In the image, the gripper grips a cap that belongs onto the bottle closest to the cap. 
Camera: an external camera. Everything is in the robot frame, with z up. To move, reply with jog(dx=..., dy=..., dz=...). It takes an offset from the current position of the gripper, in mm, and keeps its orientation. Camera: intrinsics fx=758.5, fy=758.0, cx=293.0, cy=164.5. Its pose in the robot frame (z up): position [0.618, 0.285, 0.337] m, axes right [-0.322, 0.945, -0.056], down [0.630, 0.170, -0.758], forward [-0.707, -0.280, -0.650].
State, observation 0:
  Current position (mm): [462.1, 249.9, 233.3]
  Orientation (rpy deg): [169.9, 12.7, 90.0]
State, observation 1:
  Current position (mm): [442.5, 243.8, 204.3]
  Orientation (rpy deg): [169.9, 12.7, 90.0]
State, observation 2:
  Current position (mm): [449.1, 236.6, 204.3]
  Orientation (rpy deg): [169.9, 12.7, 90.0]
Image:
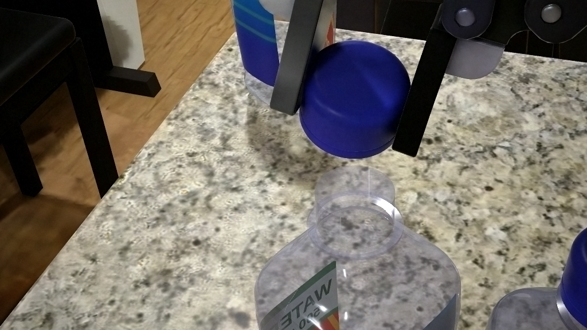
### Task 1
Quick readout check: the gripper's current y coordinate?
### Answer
236.6
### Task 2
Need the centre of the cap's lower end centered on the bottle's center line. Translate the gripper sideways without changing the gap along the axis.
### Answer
jog(dx=0.7, dy=1.3, dz=0.0)
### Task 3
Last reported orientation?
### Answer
[169.9, 12.7, 90.0]
